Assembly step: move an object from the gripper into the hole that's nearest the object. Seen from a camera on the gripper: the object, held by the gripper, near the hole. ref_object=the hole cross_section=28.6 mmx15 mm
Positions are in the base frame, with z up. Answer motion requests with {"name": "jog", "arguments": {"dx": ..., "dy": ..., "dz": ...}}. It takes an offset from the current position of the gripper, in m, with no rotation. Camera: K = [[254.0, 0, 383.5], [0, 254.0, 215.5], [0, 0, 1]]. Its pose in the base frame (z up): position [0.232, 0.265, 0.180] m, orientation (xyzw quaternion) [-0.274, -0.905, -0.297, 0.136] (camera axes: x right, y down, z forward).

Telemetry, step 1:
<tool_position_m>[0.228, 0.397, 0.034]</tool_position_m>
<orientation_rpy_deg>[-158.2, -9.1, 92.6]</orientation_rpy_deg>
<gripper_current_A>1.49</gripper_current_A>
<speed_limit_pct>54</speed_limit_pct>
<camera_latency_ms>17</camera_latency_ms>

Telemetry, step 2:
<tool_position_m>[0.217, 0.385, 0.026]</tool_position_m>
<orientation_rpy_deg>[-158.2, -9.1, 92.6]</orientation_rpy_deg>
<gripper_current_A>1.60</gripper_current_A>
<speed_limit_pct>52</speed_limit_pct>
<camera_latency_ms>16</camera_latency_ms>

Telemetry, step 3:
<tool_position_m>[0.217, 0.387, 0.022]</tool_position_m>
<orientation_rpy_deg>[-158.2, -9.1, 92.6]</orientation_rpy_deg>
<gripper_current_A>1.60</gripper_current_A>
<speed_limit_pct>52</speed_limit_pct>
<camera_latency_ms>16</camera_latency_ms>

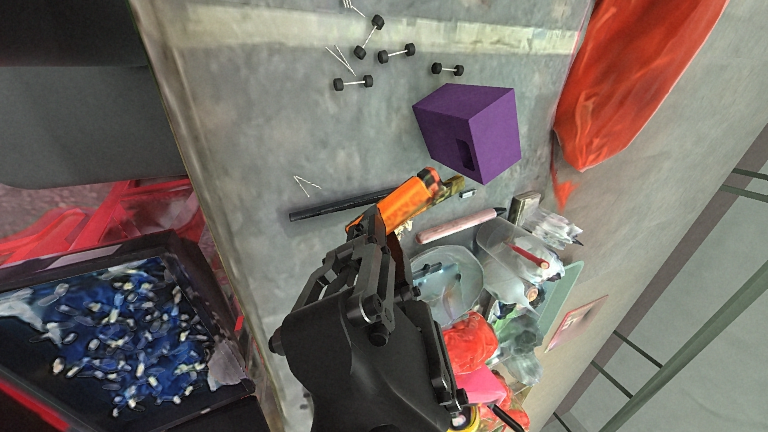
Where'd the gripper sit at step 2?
[0.217, 0.385, 0.026]

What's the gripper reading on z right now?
0.022
